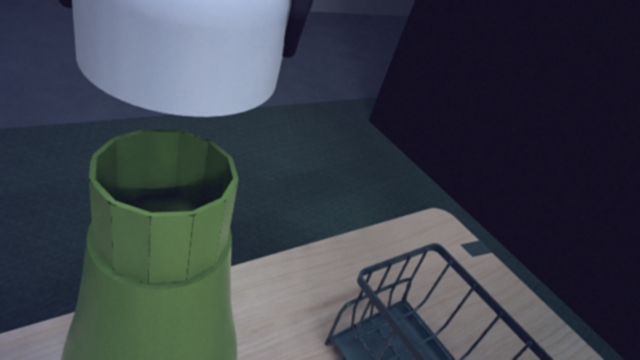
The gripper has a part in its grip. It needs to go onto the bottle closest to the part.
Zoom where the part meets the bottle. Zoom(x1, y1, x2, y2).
zoom(10, 0, 330, 320)
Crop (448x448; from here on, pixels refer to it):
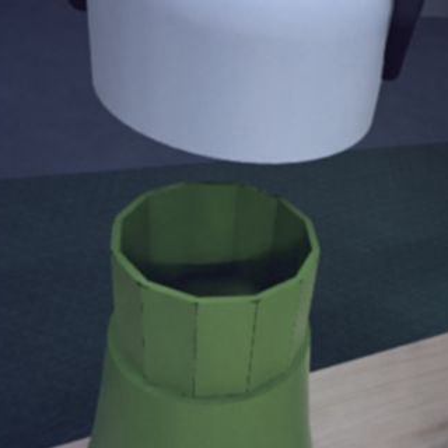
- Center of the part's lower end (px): (242, 90)
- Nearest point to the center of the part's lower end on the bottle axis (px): (228, 91)
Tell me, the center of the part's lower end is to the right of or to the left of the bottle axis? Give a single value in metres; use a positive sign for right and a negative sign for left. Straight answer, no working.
0.002
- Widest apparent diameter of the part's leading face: 281 px
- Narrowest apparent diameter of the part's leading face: 125 px
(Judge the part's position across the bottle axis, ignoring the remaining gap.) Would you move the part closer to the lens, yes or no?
Yes
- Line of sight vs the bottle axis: 51.7 degrees
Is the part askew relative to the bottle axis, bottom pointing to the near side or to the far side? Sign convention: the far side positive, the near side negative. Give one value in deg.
1.2
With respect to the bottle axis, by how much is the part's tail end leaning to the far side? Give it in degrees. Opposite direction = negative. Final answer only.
-1.2
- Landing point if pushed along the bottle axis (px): (232, 232)
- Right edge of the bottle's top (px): (320, 241)
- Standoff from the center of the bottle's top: 0.030 m
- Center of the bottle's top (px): (220, 235)
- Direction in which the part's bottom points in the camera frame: [-0.25, 0.76, 0.61]
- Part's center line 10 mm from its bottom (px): (246, 31)
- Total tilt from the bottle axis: 1.2 degrees
